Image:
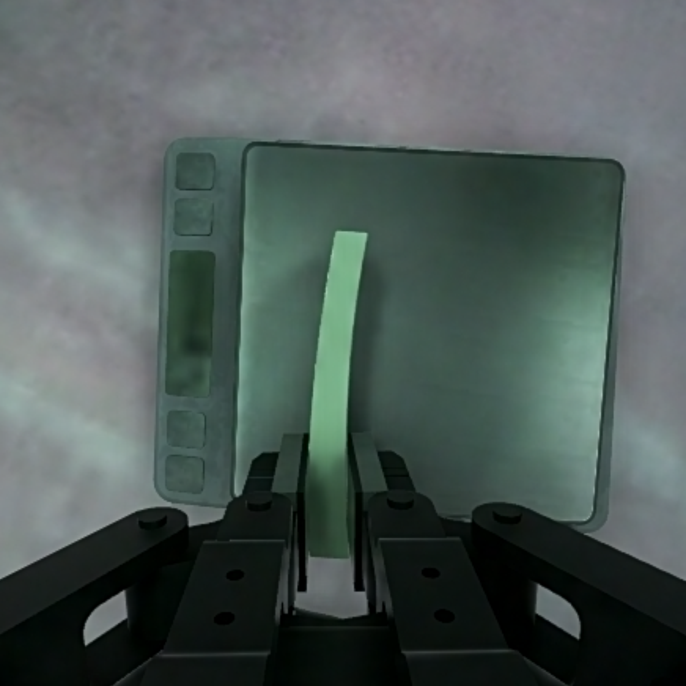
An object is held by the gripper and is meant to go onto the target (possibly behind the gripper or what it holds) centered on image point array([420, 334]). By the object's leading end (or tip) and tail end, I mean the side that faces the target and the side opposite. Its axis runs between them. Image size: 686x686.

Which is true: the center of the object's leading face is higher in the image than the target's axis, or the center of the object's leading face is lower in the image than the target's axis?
lower
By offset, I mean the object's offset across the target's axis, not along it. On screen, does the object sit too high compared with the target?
No
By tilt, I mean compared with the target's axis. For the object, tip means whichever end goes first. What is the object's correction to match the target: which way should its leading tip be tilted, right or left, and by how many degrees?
Right, 3 degrees
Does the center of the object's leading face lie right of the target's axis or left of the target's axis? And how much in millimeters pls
left, 23.1 mm
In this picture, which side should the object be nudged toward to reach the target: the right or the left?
It should be nudged toward the right.
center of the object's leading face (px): [333, 387]
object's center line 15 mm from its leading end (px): [334, 396]
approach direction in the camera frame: [0.04, -0.03, 1.00]
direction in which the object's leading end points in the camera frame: [-0.01, -0.09, 1.00]
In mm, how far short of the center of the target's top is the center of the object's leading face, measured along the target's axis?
Unclear when looking along the axis: probably 0 to 12 mm. A look from the side would settle it.
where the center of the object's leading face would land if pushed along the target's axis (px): [334, 385]
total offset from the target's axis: 26.9 mm
